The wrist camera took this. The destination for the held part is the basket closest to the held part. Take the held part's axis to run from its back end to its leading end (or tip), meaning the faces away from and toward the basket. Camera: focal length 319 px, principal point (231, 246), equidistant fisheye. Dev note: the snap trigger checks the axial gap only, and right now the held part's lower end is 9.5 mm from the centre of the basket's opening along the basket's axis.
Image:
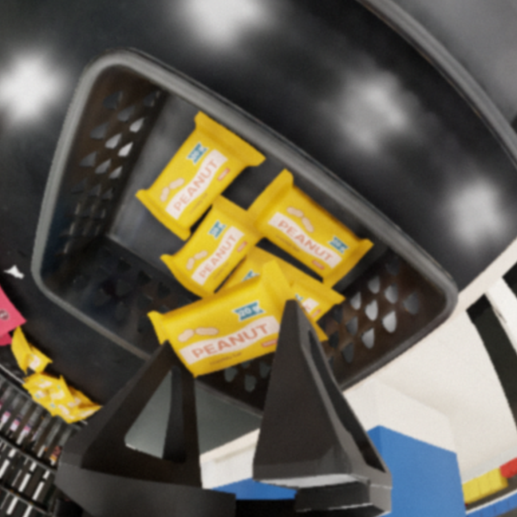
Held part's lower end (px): (231, 321)
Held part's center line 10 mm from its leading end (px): (225, 335)
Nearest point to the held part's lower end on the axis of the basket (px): (211, 313)
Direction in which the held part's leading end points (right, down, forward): [0.23, -0.40, 0.89]
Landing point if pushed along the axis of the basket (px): (235, 307)
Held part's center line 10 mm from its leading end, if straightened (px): (227, 337)
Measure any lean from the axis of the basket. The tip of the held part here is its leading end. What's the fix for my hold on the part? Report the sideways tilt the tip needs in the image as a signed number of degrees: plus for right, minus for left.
-4.7°
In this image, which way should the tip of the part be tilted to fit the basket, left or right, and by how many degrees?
Left, 4.7 degrees
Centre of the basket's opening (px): (215, 300)
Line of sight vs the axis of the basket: 43.1 degrees
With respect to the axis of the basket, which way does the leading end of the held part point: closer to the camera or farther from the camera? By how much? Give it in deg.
Farther, 6.3 degrees
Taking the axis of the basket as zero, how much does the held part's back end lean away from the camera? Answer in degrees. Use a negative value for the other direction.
-6.3
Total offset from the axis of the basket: 10 mm
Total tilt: 7.9 degrees
